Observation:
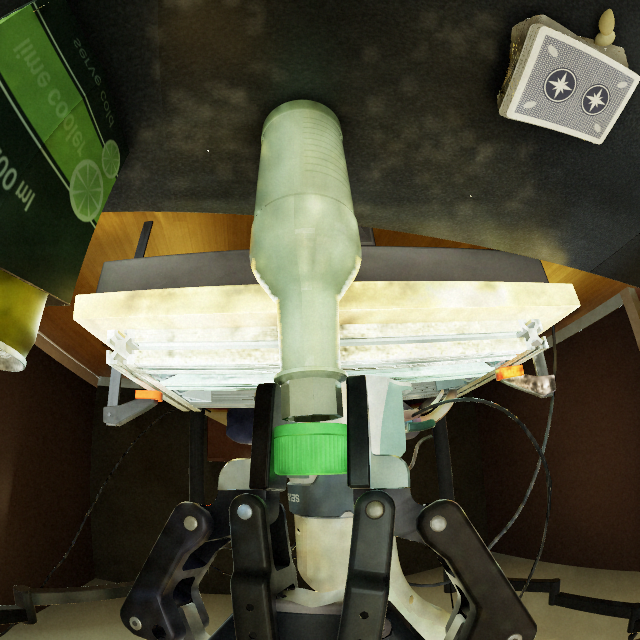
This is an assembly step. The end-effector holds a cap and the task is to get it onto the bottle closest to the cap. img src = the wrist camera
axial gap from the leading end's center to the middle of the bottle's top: 3.6 mm
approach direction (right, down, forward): [-0.05, -0.91, 0.42]
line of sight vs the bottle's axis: 82 degrees
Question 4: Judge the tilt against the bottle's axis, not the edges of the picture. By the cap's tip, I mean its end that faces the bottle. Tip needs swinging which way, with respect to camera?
Toward the camera.
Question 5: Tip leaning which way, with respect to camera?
Away from the camera.
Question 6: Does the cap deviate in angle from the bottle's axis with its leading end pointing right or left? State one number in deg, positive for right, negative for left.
2
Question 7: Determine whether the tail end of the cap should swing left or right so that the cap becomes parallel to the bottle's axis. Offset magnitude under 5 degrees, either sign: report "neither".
neither
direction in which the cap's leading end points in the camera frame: [-0.03, -0.89, 0.45]
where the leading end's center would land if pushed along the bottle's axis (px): (312, 417)
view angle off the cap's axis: 82 degrees
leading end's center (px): (313, 428)
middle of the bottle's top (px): (312, 418)
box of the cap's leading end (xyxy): [274, 422, 352, 433]
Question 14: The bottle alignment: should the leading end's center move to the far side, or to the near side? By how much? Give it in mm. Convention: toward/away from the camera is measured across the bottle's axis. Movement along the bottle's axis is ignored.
Can't tell exactly from this view: somewhere between 5.0 mm to the near side and 7.0 mm to the far side. I'd look again from closer, or from another side.
